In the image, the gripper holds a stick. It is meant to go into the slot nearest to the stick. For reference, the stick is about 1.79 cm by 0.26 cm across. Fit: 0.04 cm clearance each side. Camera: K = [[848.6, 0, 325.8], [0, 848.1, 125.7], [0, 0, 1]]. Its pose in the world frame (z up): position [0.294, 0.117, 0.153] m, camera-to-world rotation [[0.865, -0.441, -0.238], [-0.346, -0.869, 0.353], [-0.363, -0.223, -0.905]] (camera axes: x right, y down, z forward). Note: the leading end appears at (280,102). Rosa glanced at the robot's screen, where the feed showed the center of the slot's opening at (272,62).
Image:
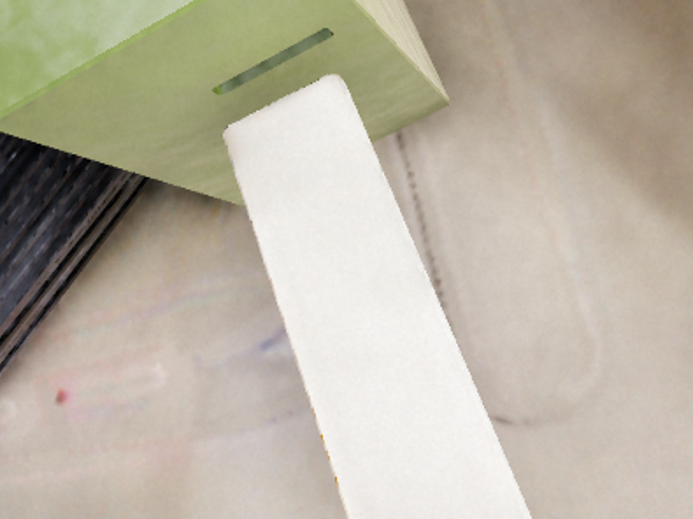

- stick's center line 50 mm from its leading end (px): (422,477)
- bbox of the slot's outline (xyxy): [209, 26, 335, 96]
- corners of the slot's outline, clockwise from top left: (209,90), (326,26), (335,34), (221,96)
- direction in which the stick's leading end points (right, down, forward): [-0.33, -0.81, 0.49]
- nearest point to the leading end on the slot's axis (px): (286,100)
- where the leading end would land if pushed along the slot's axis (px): (266,64)
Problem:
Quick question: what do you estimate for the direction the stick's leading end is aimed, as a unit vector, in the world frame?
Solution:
[-0.04, 0.99, -0.14]
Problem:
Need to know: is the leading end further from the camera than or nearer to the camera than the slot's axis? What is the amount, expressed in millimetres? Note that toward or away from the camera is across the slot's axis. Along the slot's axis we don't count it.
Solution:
further, 0.1 mm
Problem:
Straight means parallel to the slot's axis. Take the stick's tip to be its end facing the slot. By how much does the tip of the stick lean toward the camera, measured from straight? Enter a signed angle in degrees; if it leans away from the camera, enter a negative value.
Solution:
-8°
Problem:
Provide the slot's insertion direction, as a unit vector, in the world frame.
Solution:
[0.00, 1.00, 0.00]
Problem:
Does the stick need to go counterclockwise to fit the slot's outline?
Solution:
Yes
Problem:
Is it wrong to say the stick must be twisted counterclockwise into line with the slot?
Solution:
No
